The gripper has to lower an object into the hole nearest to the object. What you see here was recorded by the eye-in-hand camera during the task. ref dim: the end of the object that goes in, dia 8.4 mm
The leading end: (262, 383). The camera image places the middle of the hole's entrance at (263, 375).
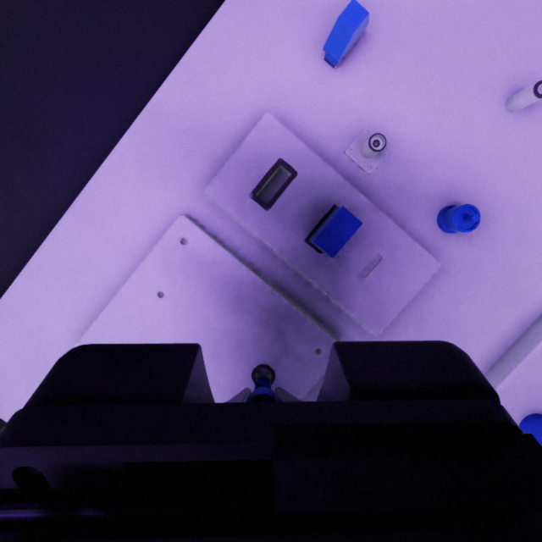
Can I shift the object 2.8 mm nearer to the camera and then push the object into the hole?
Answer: No. Swing the object's rear end 4° further from the camera, pivoting on its leading end. Then make that move, and push it straight in.
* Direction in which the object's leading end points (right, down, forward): [-0.03, -0.05, 1.00]
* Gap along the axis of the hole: 2.7 mm
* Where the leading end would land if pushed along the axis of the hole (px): (262, 381)
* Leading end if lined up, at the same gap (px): (263, 378)
